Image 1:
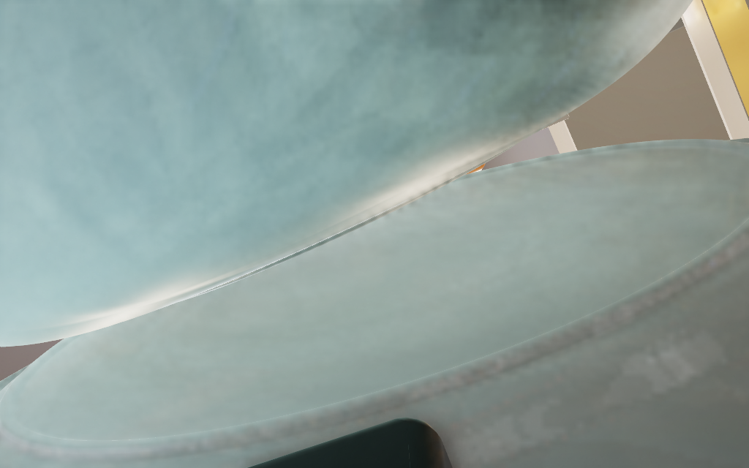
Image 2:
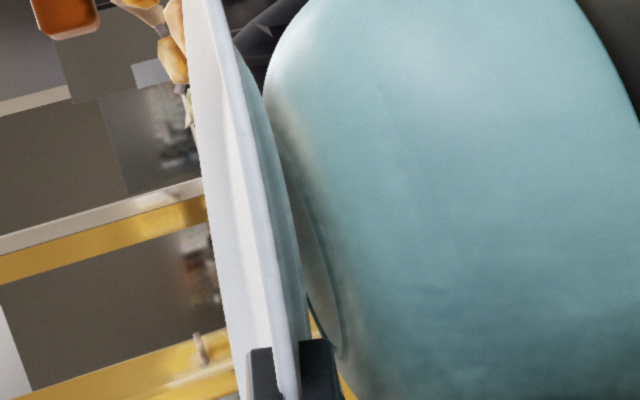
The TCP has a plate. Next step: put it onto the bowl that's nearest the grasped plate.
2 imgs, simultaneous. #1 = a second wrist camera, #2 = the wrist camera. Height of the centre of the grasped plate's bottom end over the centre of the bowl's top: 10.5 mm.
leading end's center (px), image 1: [381, 256]
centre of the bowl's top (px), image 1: [343, 207]
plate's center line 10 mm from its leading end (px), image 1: [398, 310]
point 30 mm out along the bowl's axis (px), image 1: [419, 369]
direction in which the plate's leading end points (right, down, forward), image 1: [-0.30, -0.94, -0.18]
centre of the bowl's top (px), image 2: [302, 250]
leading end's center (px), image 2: [269, 260]
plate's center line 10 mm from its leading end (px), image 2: [239, 266]
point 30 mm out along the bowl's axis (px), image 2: [211, 279]
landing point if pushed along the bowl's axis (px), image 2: [300, 250]
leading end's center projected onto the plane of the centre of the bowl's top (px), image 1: [354, 199]
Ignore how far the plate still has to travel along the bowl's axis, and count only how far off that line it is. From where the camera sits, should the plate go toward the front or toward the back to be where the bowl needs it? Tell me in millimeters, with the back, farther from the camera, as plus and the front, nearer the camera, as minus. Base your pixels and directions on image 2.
-4.1 mm
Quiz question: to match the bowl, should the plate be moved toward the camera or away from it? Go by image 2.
Toward it
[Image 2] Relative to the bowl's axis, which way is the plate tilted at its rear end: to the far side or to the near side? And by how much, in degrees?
near side, 1°
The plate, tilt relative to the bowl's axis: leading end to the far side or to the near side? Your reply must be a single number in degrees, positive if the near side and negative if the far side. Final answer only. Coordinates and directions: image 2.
-1
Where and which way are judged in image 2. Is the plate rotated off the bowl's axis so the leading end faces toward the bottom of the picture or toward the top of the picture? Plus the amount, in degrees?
down, 8°
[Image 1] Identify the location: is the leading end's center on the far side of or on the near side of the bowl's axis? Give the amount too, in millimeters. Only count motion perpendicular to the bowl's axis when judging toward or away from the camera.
far side, 3.5 mm
